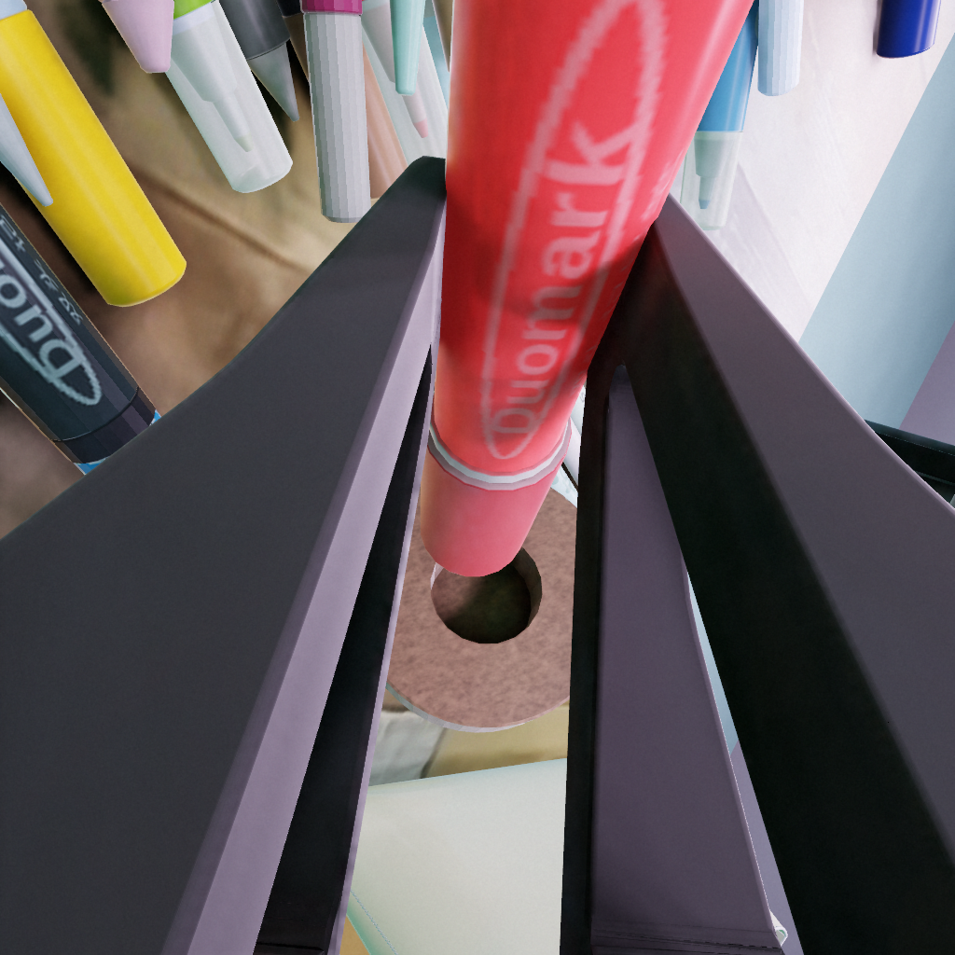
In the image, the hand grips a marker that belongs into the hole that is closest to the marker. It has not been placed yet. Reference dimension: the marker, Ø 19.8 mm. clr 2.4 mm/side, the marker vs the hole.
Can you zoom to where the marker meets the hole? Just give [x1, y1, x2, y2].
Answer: [240, 300, 660, 720]
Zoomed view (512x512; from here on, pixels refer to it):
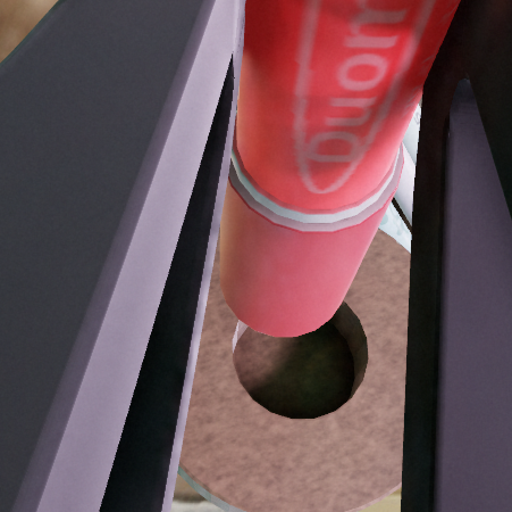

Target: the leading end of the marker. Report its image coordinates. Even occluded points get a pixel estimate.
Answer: [283, 276]

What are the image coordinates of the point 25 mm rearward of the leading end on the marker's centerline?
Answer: [297, 214]

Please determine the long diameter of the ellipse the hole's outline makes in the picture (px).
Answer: 137

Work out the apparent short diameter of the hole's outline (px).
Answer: 132

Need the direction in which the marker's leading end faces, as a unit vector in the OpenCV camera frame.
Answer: [-0.08, 0.39, 0.92]

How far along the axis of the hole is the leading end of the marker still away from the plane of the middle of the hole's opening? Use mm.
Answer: 24.0 mm

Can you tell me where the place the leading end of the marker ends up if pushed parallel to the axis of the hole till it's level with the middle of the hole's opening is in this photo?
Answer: [272, 319]

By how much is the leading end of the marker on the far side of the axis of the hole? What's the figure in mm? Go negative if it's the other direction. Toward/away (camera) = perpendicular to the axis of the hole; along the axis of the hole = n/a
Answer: 3.8

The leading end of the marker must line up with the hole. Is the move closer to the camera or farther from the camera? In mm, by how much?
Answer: 3.8 mm closer
